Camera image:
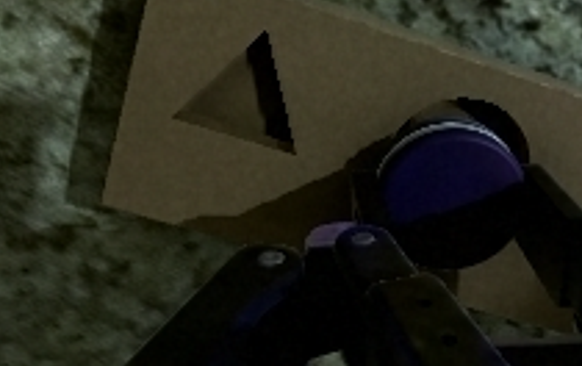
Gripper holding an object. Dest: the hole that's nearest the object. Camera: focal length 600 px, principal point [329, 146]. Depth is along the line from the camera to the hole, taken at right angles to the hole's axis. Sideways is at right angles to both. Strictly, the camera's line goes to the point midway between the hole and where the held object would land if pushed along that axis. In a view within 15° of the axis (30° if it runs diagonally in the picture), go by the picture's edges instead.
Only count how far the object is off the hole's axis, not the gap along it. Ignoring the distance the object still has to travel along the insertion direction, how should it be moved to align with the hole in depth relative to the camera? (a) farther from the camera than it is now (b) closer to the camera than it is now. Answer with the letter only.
b
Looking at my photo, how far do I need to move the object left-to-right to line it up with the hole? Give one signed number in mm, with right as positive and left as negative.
+5.7 mm
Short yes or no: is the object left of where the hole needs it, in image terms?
Yes
